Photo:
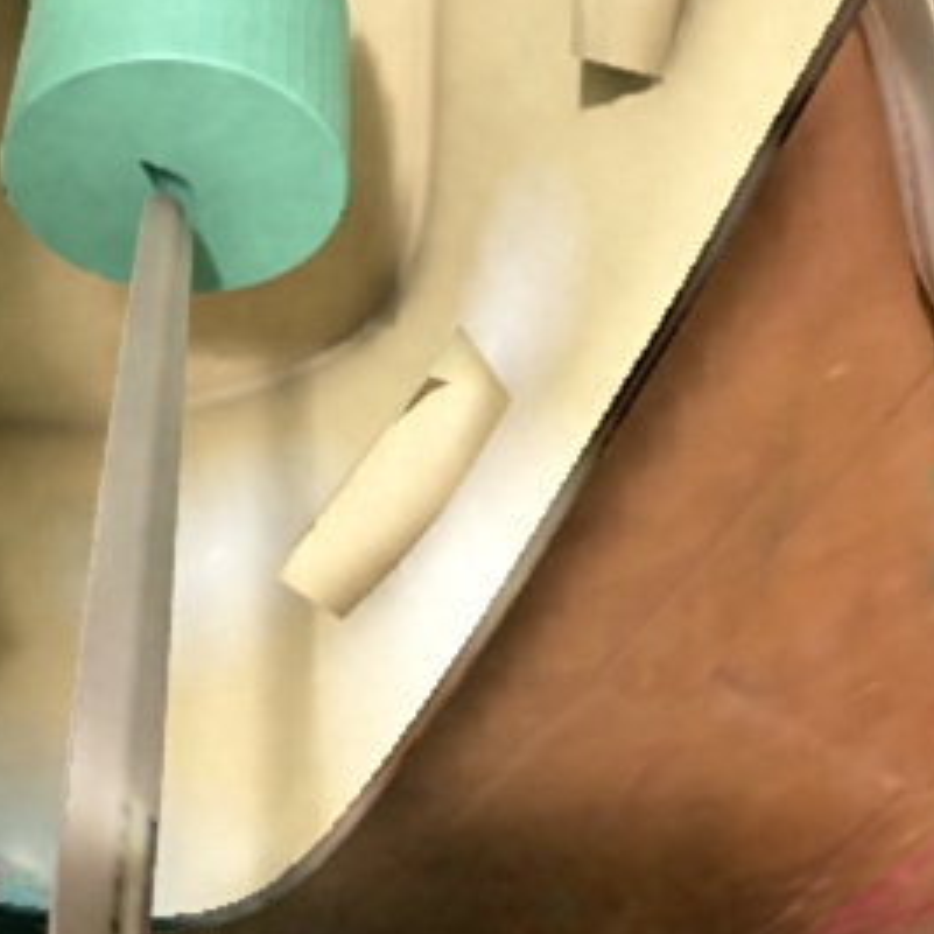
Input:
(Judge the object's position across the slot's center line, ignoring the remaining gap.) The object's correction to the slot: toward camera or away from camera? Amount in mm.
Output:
Toward camera, 1.9 mm.
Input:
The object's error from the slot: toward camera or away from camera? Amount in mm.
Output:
Away from camera, 1.9 mm.
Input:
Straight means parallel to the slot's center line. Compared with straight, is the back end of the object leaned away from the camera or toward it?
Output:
Toward the camera
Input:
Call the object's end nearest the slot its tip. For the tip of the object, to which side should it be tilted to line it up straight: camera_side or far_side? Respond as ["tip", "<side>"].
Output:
["tip", "camera_side"]
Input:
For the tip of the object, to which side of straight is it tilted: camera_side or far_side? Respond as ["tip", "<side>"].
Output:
["tip", "far_side"]
